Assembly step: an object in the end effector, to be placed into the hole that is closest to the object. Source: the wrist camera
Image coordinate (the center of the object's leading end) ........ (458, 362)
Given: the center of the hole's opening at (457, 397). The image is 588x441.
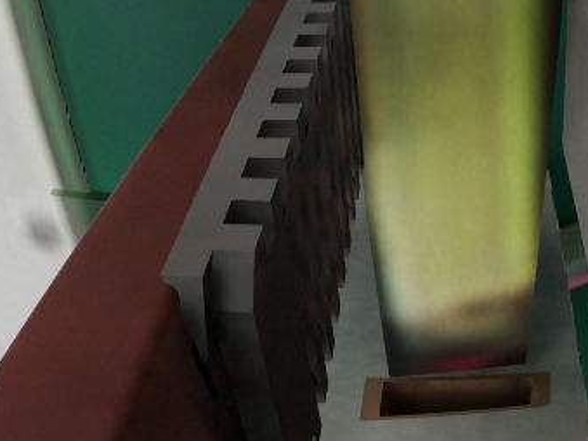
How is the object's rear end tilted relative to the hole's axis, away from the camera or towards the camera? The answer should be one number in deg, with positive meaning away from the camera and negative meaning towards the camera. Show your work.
Leading end at (458, 362)
50 mm back along its center line: (450, 52)
If it were straight, that would be at (451, 47)
The difference has a component of 4.8 px towards the camera
At about 6.06 px/mm, that's 4.8 / 6.06 = 0.8 mm
Its rear end leans asin(0.8 / 50) = 1° that way, so its leading end points away from the camera
Final answer: -1
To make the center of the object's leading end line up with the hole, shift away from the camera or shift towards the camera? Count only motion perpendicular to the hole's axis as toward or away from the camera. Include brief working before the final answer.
Leading end at (458, 362), hole at (457, 397)
Gap along the axis ≈ 0.6 mm
Pushed straight in, it lands at (458, 364)
Its miss has a component of 33.3 px away from the camera
Scale that way ≈ 6.23 px/mm
Offset = 33.3 / 6.23 = 5.3 mm
Final answer: Towards
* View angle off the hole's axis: 32°
